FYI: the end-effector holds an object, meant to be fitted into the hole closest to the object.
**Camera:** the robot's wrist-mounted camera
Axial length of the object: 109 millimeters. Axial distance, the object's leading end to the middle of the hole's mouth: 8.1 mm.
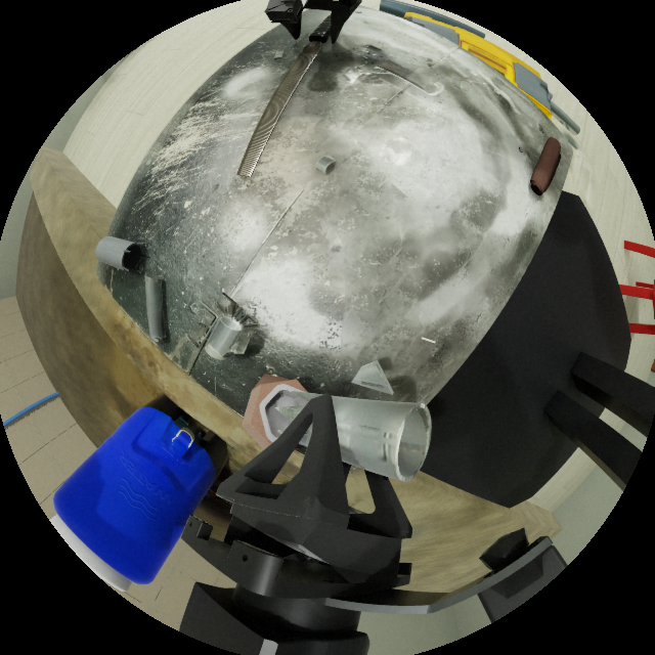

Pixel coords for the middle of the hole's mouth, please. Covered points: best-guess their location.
[288, 415]

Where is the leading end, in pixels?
[292, 414]

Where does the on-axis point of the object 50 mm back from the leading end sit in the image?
[333, 426]

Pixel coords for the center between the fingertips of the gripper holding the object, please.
[341, 414]

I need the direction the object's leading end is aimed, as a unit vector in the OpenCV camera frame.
[-0.63, 0.14, 0.76]

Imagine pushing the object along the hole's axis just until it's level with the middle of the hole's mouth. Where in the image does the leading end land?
[288, 415]

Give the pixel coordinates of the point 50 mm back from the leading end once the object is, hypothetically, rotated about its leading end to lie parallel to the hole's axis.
[327, 404]

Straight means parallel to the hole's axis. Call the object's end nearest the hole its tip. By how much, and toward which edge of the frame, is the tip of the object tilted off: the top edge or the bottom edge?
17° toward the top edge

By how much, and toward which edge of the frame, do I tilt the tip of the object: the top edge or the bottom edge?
17° toward the bottom edge
